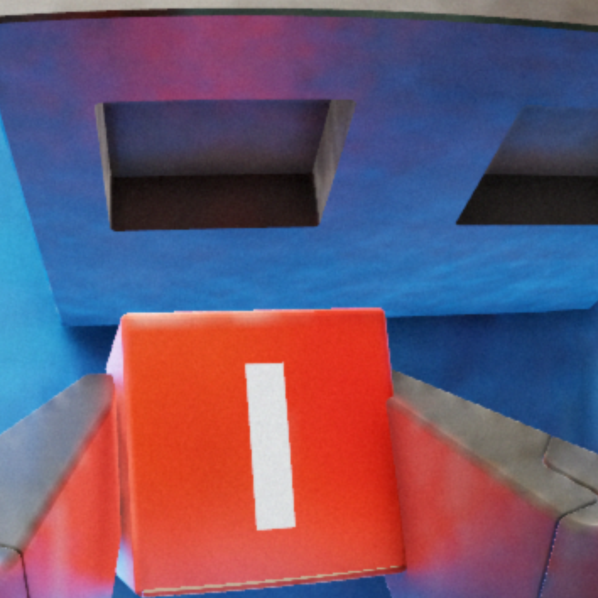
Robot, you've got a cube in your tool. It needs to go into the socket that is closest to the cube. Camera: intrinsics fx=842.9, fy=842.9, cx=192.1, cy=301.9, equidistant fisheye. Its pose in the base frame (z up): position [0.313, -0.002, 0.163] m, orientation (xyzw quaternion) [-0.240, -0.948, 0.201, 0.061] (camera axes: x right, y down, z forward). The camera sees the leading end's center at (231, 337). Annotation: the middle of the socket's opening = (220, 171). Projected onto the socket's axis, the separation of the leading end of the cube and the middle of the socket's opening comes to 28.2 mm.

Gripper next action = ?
Swing the cube's tail end 9.9 degrees towards the camera, pivoting on its leading end. Roll it 7.2 degrees counterclockwise, as seen from its tail end. Move the cube 5.6 mm away from the camera. Then guide it straight in.
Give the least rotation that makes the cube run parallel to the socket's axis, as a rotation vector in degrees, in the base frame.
[9, -4, -1]
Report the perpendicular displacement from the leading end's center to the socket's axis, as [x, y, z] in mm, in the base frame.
[-0.4, 0.2, -5.5]
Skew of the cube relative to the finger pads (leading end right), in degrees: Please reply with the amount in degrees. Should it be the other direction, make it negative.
-1.2
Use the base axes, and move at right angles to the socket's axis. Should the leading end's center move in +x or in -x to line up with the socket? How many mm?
0.4 mm -x
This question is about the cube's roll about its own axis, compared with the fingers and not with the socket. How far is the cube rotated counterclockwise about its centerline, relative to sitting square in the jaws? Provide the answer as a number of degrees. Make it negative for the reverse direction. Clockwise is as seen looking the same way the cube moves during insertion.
-7.0
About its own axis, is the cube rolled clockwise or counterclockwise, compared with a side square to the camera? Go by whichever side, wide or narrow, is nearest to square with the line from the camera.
Clockwise
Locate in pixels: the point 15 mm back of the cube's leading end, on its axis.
(239, 457)
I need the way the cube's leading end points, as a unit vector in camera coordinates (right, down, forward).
[-0.06, -0.97, 0.25]
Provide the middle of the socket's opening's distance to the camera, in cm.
12.3 cm
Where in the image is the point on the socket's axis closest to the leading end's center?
(232, 353)
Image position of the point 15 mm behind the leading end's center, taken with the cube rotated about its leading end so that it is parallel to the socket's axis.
(238, 454)
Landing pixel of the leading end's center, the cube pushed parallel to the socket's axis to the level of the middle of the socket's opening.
(219, 150)
